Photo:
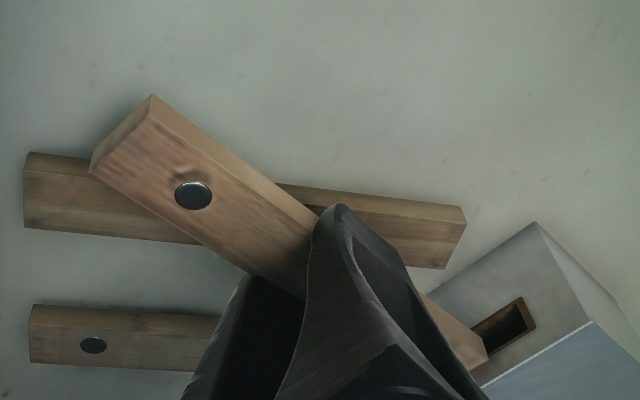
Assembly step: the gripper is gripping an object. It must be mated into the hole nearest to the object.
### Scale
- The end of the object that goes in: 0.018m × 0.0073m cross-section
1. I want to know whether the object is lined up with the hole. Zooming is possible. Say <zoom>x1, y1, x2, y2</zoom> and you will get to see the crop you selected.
<zoom>370, 200, 570, 400</zoom>
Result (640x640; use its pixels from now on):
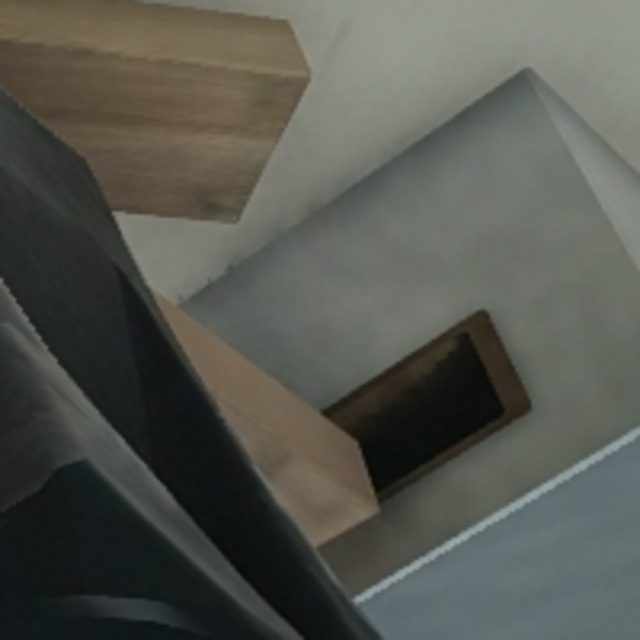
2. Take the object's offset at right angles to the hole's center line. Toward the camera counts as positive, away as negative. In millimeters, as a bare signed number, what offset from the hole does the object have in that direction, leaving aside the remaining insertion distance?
-3.0
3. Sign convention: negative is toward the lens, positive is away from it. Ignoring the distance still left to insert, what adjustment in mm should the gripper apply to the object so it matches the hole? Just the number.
-3.0
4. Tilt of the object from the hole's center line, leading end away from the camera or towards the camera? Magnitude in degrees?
towards, 0.4°
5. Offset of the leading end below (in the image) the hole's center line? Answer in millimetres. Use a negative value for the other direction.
11.3
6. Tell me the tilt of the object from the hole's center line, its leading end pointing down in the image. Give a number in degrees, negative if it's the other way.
0.0
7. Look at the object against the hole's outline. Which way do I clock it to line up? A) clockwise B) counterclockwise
B
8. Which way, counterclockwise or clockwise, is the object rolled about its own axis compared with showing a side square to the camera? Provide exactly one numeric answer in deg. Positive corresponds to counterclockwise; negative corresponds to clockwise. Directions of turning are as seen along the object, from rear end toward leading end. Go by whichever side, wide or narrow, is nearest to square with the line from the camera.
-33.9
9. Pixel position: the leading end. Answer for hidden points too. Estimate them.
(282, 525)
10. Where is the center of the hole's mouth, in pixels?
(387, 433)
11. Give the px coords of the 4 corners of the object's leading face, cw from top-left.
(188, 538), (358, 440), (383, 512), (206, 611)
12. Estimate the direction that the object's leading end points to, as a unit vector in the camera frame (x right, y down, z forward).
[0.68, 0.51, 0.53]
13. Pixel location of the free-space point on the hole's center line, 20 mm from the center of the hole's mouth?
(247, 329)
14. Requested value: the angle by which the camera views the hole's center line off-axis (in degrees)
39.9°
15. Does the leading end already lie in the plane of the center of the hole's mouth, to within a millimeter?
yes
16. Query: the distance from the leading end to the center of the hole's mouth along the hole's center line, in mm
0.7 mm
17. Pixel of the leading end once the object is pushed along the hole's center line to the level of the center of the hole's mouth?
(286, 529)
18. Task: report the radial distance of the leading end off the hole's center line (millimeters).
11.7 mm
